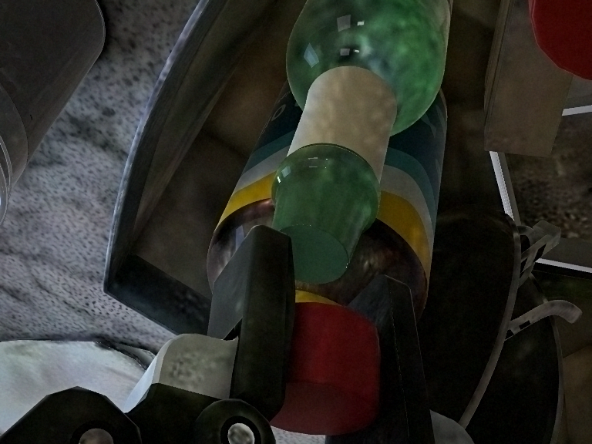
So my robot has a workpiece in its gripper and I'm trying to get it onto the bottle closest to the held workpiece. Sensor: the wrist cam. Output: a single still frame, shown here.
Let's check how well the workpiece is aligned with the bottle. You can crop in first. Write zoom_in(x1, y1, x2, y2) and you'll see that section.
zoom_in(230, 164, 510, 444)
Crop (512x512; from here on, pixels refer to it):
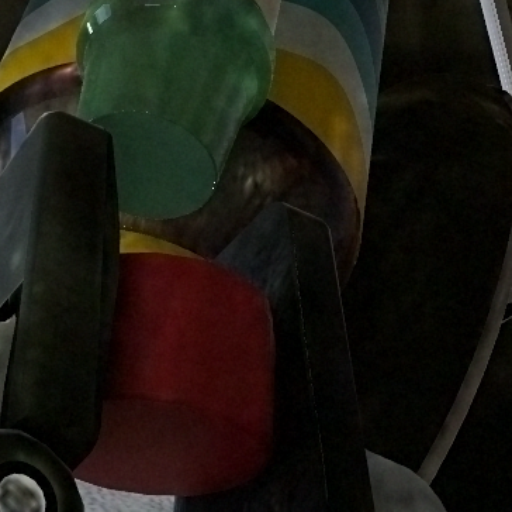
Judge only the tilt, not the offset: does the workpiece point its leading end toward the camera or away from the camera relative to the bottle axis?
toward
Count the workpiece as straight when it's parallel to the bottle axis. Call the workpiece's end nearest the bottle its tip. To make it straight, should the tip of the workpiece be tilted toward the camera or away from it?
The tip should be tilted 8° away from the camera.
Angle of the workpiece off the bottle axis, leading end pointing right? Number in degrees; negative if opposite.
-8
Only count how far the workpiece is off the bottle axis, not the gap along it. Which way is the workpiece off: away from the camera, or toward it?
toward
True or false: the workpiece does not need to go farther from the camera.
False
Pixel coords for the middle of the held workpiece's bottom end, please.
x=158, y=311
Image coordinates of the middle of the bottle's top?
x=142, y=167
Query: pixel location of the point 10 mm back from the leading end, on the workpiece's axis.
x=149, y=404
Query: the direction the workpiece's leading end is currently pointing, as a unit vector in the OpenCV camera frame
[0.11, -0.78, 0.61]
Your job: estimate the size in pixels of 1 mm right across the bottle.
8.6
